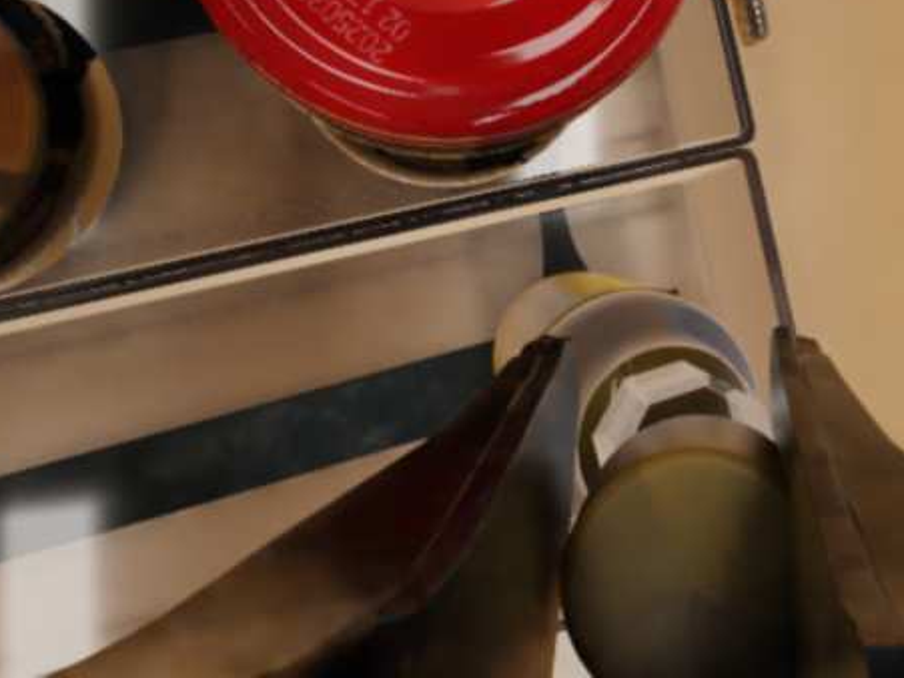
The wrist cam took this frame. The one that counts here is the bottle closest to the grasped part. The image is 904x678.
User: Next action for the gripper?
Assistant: Swing the grasped part's rear end 13.1° to the right and 2.3° toward the top of the picture, pivoting on its leading end. Shift the grasped part 7.0 mm toward the top of the picture. Then guide it straight on.
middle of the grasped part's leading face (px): [698, 532]
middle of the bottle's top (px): [697, 464]
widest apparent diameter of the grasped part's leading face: 241 px
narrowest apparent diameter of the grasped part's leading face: 233 px
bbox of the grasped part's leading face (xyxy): [581, 413, 815, 653]
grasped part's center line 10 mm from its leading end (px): [696, 560]
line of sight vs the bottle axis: 15.8°
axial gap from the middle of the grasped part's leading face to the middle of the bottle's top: 3.8 mm
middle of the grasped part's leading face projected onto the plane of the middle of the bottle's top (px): [692, 525]
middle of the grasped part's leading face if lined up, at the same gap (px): [703, 470]
